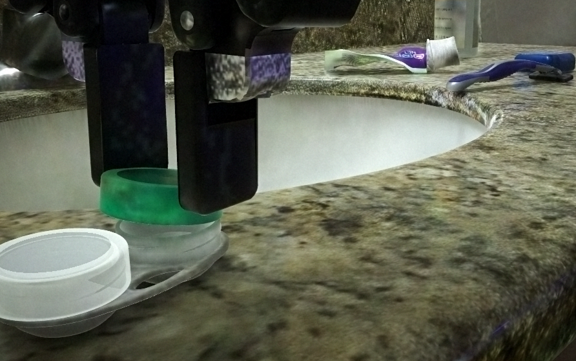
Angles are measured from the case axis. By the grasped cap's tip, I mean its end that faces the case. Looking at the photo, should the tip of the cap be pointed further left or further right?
It should be pointed further right.
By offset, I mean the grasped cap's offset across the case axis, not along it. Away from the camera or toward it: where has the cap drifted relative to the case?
Toward it
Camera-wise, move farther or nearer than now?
Farther
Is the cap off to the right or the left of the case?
It's off to the left.
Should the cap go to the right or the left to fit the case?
It should go to the right.
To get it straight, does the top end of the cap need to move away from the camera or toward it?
Toward
